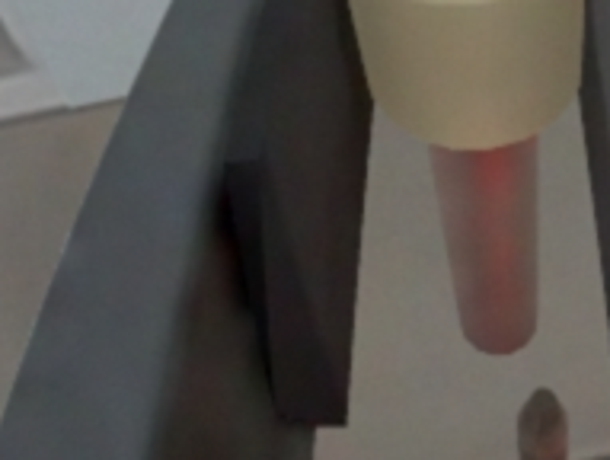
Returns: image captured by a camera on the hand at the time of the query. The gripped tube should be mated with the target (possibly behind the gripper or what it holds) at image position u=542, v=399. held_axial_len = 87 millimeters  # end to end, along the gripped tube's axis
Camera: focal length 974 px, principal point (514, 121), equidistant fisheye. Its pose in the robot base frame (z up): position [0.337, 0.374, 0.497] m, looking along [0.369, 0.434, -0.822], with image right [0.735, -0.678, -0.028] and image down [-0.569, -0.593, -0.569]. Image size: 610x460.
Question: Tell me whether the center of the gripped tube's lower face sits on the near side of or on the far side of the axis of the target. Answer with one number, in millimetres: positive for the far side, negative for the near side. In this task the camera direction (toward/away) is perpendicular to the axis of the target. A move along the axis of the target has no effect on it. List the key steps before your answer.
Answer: Lower end at (499, 319), target at (542, 399)
Gap along the axis ≈ 6.1 mm
Pushed straight on, it lands at (500, 334)
Its miss has a component of 68.2 px to the far side
Scale that way ≈ 5.88 px/mm
Offset = 68.2 / 5.88 = 11.6 mm
Answer: +11.6
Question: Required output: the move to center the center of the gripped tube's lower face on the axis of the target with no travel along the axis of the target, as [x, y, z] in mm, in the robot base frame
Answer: [-2.7, -12.8, 0.0]
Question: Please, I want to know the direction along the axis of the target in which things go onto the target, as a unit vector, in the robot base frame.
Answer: [0.00, 0.00, -1.00]
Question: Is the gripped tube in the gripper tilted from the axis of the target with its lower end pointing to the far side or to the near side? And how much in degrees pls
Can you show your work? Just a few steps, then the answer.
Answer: If it were straight, the gripped tube would be seen about 23° from end-on
It's seen about 22° from end-on
Its rear end leans 23 - 22 = 1° to the near side, so its lower end points to the far side
Answer: 1° to the far side
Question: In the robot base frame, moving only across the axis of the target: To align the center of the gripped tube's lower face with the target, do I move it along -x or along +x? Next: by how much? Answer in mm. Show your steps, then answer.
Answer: Move right ≈ 6.0 mm, along [0.77, -0.64, 0.00]
Move to the far side ≈ -11.6 mm, along [0.64, 0.77, 0.00]
x: 6.0 × 0.77 + -11.6 × 0.64 = -2.8 mm
Answer: 2.8 mm -x
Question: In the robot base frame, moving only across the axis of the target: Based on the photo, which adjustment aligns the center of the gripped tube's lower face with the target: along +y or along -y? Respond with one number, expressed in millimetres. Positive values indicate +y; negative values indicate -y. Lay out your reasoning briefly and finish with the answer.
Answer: Move right ≈ 6.0 mm, along [0.77, -0.64, 0.00]
Move to the far side ≈ -11.6 mm, along [0.64, 0.77, 0.00]
y: 6.0 × -0.64 + -11.6 × 0.77 = -12.8 mm
Answer: -12.8
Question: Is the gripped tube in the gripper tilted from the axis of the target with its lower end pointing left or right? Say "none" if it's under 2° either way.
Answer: none
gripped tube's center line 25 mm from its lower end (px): (492, 247)
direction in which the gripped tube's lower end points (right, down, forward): [0.02, 0.56, 0.83]
